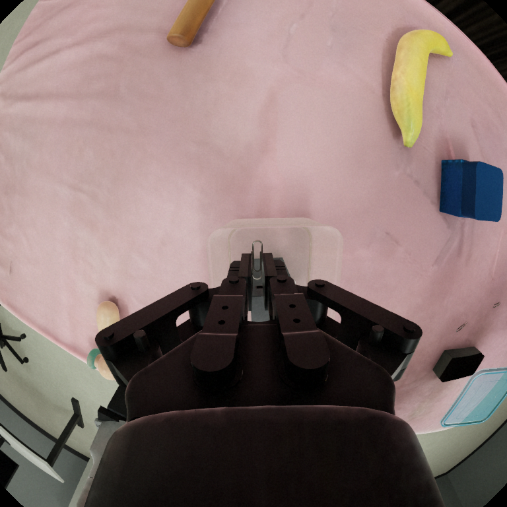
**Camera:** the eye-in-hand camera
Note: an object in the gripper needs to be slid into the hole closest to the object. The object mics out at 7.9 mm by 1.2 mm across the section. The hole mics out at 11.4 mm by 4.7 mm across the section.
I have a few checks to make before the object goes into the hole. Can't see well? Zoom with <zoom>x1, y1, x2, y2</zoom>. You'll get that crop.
<zoom>210, 230, 310, 330</zoom>
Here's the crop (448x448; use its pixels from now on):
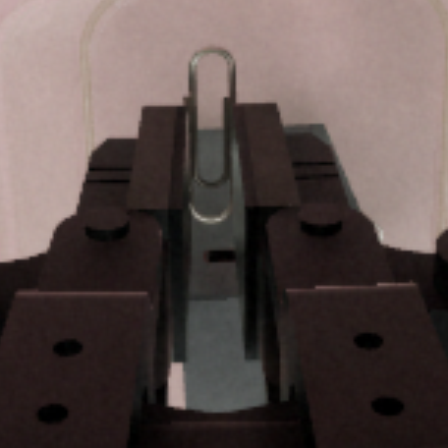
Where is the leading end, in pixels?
[212, 223]
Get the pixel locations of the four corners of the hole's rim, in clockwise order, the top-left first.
[205, 250], [273, 247], [275, 259], [206, 262]
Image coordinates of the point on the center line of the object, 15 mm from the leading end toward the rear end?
[210, 132]
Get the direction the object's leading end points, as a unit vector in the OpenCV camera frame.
[0.02, 0.95, 0.32]
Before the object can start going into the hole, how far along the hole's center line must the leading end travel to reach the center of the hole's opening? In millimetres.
9.2 mm
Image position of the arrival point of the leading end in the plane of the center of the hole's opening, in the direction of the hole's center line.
[213, 275]
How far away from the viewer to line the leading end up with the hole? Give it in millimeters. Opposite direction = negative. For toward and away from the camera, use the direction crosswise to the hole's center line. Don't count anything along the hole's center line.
7.6
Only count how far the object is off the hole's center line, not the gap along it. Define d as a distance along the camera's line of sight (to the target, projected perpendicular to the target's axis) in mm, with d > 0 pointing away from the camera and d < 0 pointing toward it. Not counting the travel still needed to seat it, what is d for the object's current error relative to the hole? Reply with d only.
-7.6
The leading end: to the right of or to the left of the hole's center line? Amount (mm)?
4.4 mm left
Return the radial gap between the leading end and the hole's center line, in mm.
8.7
